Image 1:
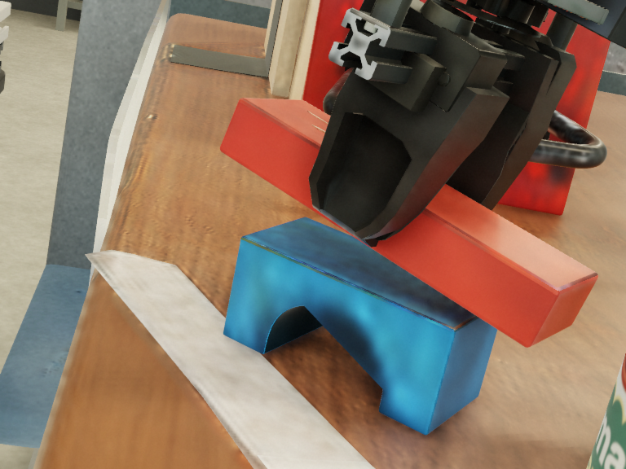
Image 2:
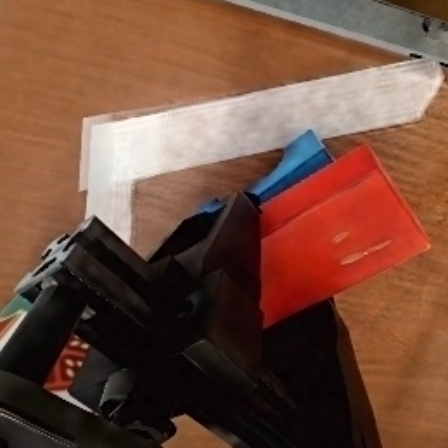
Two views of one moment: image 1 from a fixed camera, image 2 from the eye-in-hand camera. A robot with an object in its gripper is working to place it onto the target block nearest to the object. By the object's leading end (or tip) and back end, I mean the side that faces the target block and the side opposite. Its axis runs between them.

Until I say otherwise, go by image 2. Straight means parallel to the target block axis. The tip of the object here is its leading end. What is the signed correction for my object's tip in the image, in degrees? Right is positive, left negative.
-5.4°
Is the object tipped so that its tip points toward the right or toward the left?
Its tip points toward the right.
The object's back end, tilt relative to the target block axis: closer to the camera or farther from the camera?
Farther
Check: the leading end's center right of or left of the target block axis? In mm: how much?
5 mm left
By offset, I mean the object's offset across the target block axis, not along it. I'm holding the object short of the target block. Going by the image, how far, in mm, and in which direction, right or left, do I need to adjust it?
5 mm, right
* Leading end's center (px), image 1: [389, 236]
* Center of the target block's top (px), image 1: [372, 266]
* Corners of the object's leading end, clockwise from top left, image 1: [216, 150], [281, 148], [571, 327], [527, 350]
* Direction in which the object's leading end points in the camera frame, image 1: [-0.39, 0.86, 0.33]
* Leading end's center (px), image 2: [263, 250]
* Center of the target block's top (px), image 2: [275, 233]
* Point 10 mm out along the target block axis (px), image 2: [277, 249]
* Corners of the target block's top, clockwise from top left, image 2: [176, 253], [324, 146], [373, 213], [232, 311]
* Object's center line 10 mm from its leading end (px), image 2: [261, 275]
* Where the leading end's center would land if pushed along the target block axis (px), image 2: [262, 234]
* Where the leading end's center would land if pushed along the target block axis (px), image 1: [380, 274]
